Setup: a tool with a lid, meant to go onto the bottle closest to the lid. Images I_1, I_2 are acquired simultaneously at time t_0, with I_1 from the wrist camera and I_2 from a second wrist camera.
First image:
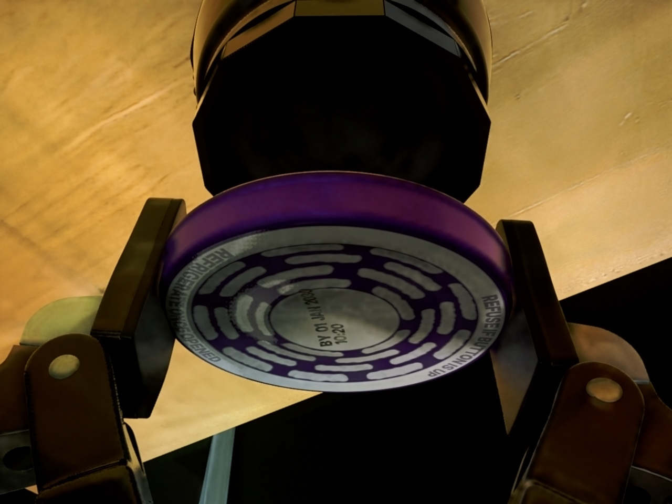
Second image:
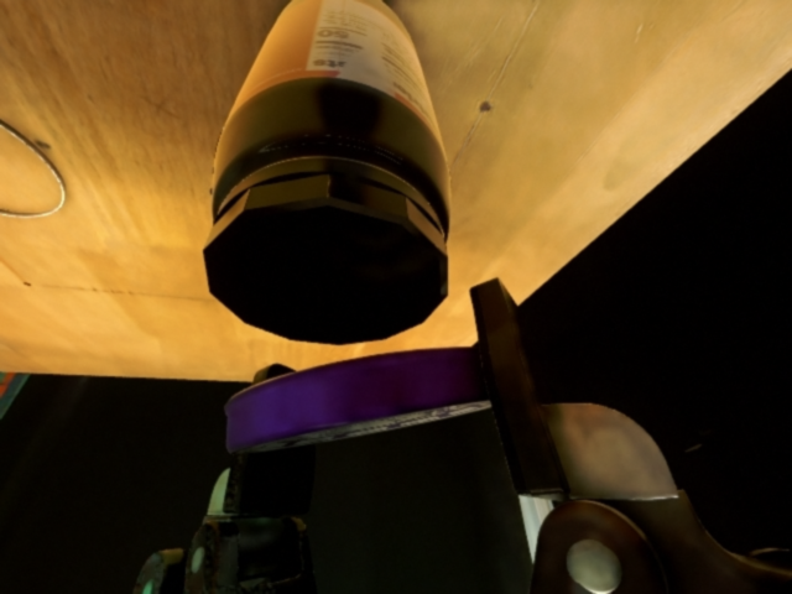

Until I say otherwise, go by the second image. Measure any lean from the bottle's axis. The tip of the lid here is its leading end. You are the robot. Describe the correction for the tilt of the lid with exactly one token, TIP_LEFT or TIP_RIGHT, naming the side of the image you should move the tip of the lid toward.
TIP_RIGHT
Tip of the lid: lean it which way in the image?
Right
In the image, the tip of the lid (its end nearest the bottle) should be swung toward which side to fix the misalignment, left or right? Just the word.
right
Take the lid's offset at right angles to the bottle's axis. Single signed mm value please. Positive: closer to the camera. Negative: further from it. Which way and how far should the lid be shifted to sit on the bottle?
12.1
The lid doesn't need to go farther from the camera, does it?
No, it doesn't.
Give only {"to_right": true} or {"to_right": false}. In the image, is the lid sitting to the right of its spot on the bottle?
{"to_right": true}
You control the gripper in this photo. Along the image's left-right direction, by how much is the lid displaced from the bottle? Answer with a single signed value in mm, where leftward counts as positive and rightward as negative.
-10.1 mm
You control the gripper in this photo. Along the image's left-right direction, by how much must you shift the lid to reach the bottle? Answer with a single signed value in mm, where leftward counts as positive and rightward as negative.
+10.1 mm
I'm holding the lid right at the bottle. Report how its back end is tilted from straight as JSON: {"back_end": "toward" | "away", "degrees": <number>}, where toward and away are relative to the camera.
{"back_end": "away", "degrees": 9}
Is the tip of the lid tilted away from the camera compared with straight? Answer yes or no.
no
